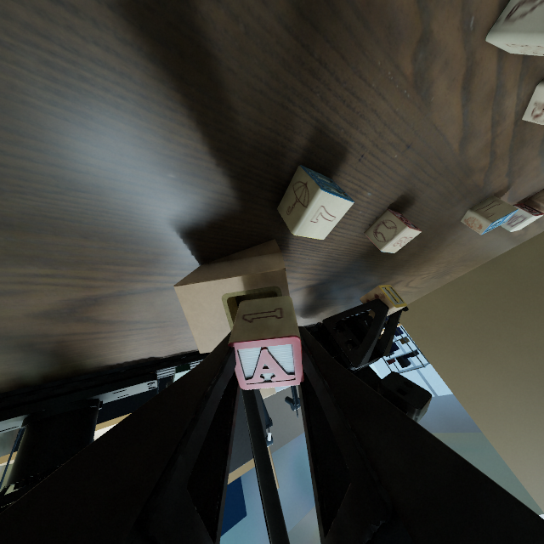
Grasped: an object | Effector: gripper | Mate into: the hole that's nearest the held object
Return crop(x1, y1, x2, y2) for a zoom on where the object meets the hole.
crop(190, 250, 320, 380)
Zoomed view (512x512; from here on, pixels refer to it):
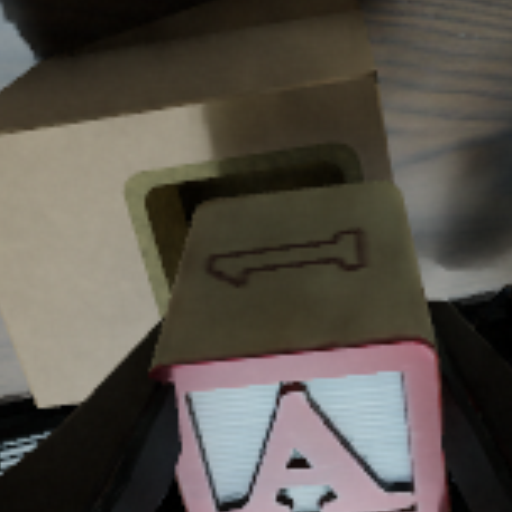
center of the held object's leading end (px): x=309, y=273
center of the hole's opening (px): x=259, y=260
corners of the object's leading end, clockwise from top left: x=189, y=200, x=401, y=176, x=415, y=339, x=227, y=358
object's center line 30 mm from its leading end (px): x=307, y=453
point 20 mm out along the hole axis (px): x=247, y=343
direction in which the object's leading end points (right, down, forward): [-0.01, -0.40, 0.92]
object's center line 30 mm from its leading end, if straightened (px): x=303, y=438
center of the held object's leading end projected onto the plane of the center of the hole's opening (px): x=310, y=238

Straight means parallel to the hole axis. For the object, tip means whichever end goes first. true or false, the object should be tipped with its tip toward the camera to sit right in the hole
false

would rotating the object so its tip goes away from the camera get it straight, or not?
yes

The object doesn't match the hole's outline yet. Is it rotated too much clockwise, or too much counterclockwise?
It's rotated too much clockwise.

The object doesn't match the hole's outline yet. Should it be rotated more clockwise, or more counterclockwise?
It should be rotated more counterclockwise.

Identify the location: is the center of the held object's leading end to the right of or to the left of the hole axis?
right

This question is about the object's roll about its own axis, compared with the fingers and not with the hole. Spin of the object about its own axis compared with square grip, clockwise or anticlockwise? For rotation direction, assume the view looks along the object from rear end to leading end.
anticlockwise

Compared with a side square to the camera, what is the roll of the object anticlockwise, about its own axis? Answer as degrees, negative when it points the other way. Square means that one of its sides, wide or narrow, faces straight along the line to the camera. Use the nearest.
+8

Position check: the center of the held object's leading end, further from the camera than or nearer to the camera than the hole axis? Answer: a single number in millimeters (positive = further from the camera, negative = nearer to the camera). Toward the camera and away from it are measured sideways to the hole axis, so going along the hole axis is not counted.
-5.0
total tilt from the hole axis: 4°
